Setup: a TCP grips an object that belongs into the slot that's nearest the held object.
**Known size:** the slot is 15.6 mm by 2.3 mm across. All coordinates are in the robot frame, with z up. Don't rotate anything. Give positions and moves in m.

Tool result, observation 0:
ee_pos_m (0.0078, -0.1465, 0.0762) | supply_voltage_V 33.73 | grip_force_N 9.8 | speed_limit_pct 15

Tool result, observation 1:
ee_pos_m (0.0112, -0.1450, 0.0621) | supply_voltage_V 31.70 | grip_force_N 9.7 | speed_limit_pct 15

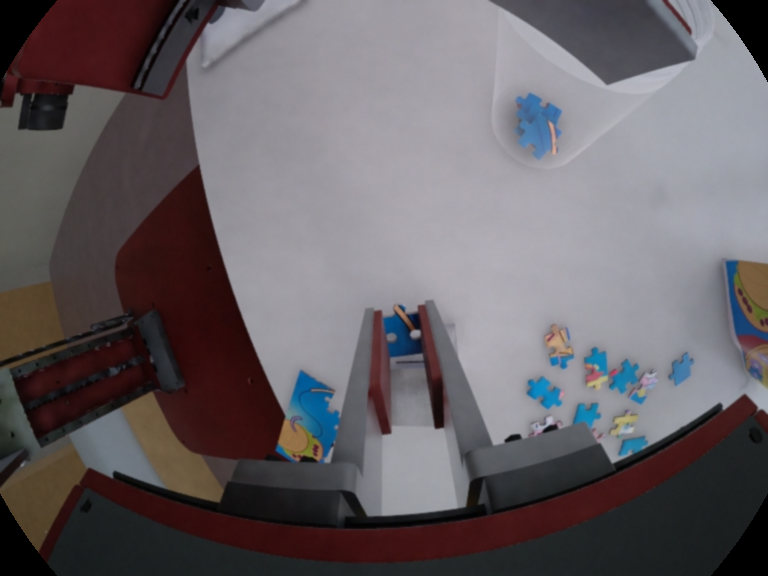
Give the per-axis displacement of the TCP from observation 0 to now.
(0.0034, 0.0015, -0.0141)

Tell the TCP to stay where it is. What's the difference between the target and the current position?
(0.0000, 0.0000, 0.0000)
